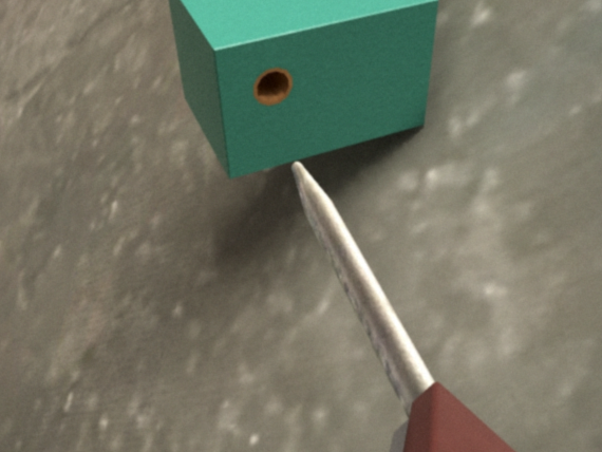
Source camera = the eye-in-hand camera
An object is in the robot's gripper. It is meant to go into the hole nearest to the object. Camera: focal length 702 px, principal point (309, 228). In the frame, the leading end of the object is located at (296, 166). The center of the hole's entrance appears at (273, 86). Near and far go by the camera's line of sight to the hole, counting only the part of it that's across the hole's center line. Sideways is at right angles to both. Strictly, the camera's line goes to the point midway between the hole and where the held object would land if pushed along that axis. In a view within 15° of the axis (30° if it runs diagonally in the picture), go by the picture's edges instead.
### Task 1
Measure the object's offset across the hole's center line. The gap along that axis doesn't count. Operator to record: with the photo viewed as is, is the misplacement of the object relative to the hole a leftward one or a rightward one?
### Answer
Leftward

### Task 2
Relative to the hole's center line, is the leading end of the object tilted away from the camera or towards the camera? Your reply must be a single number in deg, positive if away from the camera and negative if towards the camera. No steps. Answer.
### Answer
8

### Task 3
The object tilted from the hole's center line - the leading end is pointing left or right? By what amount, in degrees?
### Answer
3° right

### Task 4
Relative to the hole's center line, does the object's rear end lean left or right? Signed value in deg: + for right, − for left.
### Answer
-3

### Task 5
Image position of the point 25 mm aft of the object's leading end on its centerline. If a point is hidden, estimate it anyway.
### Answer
(338, 244)

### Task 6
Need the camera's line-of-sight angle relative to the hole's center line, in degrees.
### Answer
37

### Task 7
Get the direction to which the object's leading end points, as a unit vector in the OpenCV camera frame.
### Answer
[-0.29, -0.59, 0.76]

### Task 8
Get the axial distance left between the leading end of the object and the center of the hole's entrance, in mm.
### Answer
27

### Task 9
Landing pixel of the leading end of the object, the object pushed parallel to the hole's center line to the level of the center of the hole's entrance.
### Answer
(248, 95)

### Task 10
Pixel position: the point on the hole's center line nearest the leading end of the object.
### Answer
(323, 156)

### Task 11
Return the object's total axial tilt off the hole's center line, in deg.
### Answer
8
